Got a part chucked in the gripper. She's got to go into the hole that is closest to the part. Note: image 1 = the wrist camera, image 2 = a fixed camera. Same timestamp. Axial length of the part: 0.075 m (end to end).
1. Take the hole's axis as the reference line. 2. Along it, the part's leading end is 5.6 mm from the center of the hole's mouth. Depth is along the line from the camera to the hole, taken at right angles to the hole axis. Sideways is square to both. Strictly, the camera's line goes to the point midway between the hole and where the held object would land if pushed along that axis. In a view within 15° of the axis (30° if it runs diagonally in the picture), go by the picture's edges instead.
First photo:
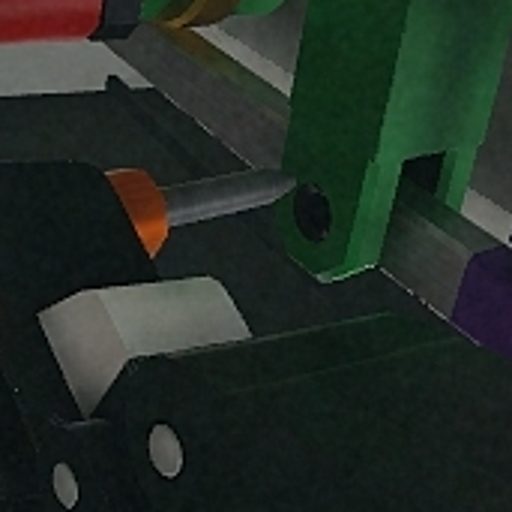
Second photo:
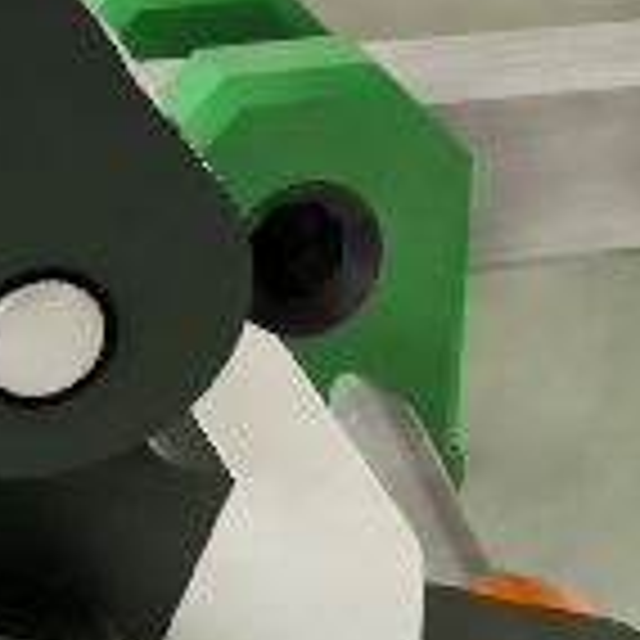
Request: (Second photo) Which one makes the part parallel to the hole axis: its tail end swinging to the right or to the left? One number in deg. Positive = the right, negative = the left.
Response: 9.0
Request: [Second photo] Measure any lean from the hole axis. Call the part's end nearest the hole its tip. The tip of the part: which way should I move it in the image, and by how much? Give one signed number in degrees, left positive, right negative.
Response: 9.0°
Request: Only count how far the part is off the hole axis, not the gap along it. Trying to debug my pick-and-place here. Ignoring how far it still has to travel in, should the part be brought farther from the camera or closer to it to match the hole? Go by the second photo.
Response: Closer
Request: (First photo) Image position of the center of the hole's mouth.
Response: (311, 212)
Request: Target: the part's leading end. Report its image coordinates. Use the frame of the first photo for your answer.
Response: (289, 180)
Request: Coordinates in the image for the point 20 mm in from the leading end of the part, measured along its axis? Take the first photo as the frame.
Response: (203, 199)
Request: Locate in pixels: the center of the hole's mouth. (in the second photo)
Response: (304, 260)
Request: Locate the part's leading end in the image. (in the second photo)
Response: (351, 392)
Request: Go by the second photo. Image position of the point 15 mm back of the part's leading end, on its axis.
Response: (410, 512)
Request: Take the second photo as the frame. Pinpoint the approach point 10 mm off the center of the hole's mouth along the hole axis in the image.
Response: (366, 322)
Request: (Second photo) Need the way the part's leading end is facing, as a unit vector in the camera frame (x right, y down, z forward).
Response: [-0.26, -0.57, 0.78]
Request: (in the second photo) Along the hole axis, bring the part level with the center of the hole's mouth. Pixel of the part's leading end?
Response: (318, 357)
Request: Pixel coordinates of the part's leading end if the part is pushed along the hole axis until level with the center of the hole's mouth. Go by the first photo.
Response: (315, 175)
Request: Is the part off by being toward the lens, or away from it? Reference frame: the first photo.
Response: Toward the lens, 2.9 mm.
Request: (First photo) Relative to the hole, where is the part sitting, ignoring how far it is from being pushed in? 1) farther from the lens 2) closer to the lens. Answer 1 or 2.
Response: 2
